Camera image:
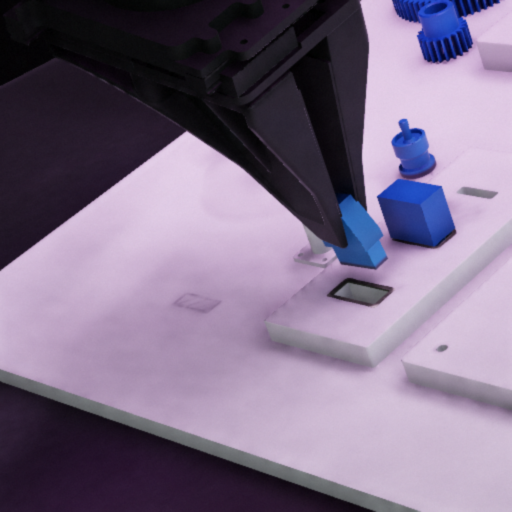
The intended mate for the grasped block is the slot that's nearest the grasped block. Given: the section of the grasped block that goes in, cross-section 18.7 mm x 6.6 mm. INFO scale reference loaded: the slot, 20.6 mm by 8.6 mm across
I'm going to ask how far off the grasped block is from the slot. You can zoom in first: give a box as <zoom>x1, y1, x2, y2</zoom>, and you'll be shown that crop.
<zoom>270, 170, 410, 310</zoom>
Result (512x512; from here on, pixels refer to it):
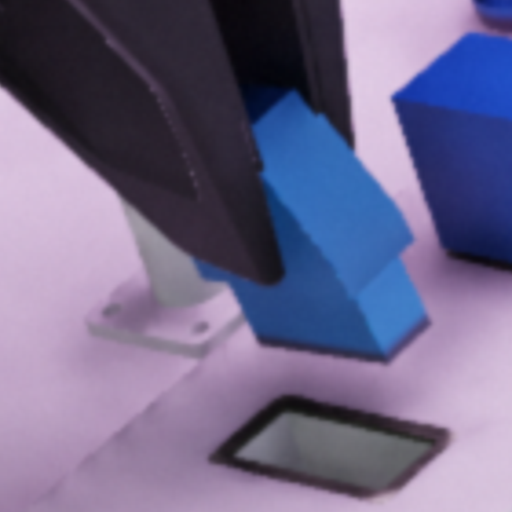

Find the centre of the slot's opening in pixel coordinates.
(331, 447)

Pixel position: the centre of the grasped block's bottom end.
(344, 334)

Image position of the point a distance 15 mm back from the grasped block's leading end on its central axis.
(280, 206)

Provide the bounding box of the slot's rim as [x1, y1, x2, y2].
[224, 404, 440, 491]

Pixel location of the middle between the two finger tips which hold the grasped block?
(265, 230)

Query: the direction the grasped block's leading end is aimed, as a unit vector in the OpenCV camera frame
[0.42, 0.80, 0.43]

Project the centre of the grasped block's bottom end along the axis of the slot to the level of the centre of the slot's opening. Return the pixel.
(361, 379)

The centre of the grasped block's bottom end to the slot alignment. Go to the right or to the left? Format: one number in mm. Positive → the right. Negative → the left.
-5

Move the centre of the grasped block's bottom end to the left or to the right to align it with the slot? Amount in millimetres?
left, 5 mm

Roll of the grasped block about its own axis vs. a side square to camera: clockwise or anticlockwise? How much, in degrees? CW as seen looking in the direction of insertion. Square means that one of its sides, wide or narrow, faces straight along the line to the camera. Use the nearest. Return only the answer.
anticlockwise, 33 degrees

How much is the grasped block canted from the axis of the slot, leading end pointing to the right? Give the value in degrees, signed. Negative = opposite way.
6

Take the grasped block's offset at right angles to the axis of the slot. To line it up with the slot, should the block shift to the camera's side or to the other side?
the camera's side

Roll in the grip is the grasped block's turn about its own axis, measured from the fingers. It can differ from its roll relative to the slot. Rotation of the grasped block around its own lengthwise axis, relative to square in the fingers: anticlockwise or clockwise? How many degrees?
clockwise, 1 degree

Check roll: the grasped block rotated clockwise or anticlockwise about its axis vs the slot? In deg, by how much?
clockwise, 2 degrees

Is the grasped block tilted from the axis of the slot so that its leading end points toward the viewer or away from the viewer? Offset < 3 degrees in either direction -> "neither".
neither

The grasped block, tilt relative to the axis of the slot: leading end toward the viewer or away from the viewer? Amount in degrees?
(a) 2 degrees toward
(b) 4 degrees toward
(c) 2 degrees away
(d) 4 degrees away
a
